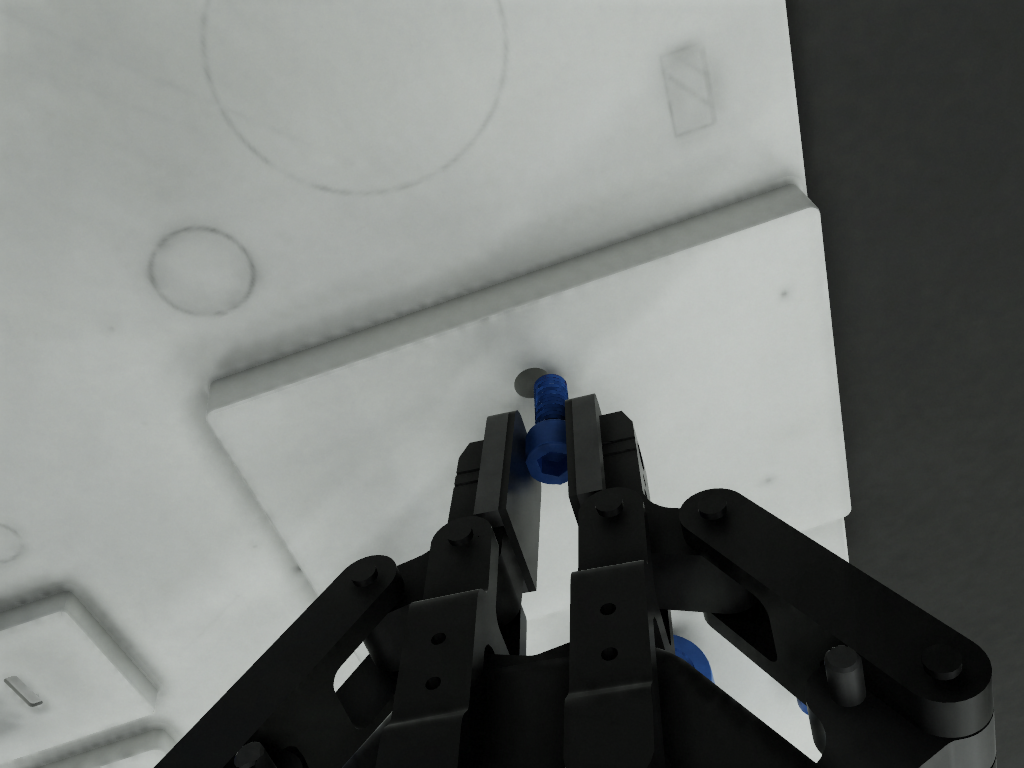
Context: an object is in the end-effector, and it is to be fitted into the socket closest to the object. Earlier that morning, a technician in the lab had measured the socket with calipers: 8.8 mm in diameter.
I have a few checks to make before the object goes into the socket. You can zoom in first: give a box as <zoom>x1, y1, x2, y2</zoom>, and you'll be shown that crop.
<zoom>460, 330, 610, 480</zoom>
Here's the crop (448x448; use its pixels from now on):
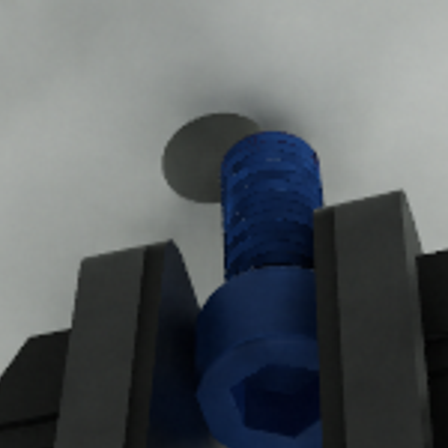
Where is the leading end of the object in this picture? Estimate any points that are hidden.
(269, 166)
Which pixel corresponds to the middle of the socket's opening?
(216, 159)
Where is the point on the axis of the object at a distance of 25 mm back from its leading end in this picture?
(281, 370)
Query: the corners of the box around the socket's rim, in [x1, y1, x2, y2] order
[163, 114, 269, 203]
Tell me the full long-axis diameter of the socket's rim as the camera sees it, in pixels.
109 px
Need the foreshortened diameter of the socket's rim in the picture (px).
86 px
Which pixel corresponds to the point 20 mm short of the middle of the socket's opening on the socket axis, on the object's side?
(263, 310)
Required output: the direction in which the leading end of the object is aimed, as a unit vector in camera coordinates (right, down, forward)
[-0.01, -0.61, 0.80]
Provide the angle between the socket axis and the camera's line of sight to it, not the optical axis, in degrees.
37°
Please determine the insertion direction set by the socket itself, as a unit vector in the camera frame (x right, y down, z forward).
[-0.16, -0.58, 0.80]
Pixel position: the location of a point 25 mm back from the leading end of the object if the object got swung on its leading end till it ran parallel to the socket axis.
(334, 360)
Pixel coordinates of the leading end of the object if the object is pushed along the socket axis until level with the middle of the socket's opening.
(264, 151)
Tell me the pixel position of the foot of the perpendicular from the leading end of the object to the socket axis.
(221, 174)
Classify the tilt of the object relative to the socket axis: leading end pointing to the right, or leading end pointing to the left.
right
